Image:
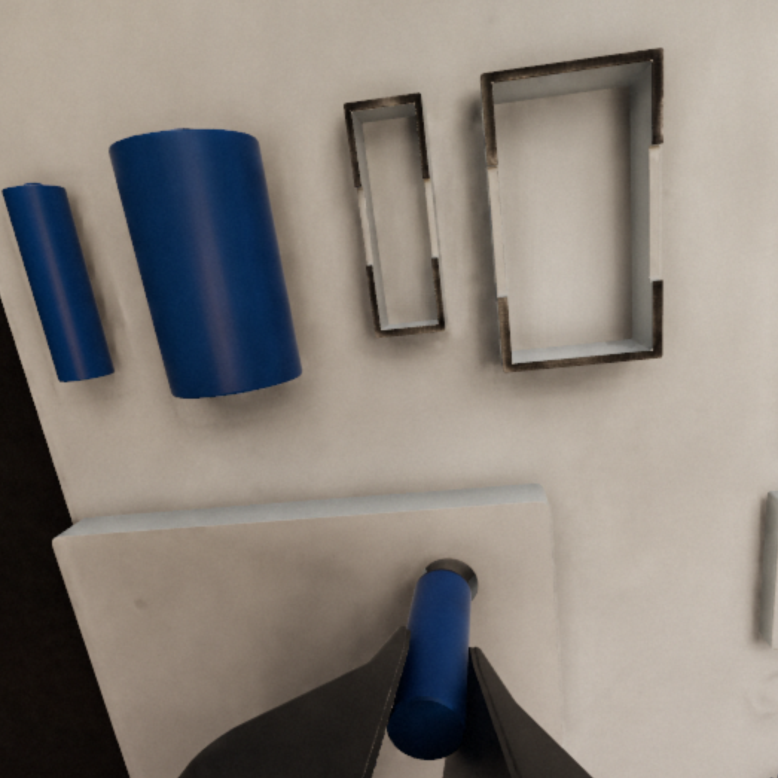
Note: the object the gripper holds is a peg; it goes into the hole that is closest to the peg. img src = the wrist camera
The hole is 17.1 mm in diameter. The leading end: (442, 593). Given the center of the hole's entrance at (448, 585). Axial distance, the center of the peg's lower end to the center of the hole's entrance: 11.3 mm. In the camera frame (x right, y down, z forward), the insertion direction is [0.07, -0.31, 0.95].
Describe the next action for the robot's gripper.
Move the peg 1 mm to the right and 4 mm away from the viewer. Then push it straight in.
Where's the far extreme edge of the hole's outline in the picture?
(445, 610)
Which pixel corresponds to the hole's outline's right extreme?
(477, 588)
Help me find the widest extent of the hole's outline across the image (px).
58
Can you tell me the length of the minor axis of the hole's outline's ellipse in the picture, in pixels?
51
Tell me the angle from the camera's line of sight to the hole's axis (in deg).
31
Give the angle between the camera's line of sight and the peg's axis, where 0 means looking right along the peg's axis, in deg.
32
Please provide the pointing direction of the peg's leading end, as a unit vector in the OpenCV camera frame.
[0.07, -0.32, 0.94]
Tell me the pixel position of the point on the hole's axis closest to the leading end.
(446, 606)
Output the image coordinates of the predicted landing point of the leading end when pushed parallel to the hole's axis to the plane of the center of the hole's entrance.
(445, 572)
